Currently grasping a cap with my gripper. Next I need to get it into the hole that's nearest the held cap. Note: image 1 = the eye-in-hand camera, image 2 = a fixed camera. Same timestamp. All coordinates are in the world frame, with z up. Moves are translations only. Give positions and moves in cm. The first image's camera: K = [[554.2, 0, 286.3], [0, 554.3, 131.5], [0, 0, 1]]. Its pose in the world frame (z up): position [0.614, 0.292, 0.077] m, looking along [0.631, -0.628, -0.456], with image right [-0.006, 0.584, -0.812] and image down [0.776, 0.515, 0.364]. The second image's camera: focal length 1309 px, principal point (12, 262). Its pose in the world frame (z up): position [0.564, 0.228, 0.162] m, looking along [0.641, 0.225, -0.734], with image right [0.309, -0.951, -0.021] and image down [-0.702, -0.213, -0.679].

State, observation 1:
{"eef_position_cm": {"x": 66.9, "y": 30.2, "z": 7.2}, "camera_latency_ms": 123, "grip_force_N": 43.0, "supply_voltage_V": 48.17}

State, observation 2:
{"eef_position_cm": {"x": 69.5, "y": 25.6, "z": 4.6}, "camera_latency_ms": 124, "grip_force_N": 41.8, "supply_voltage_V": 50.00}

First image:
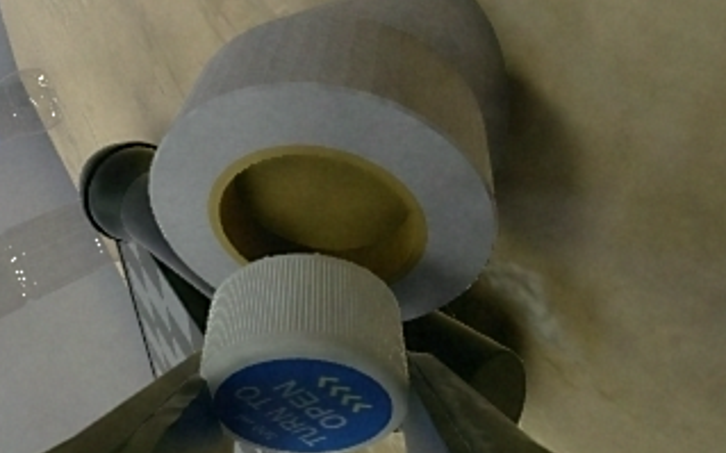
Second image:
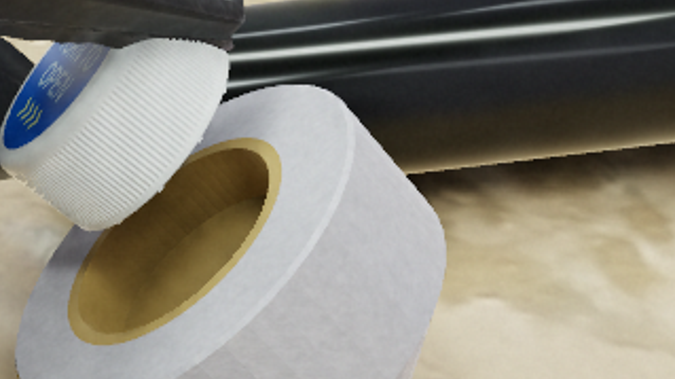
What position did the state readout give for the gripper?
{"x": 69.5, "y": 25.6, "z": 4.6}

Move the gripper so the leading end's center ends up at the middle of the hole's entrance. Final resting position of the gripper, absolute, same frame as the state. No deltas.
{"x": 68.3, "y": 25.0, "z": 4.0}

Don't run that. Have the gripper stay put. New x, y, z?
{"x": 69.5, "y": 25.6, "z": 4.6}
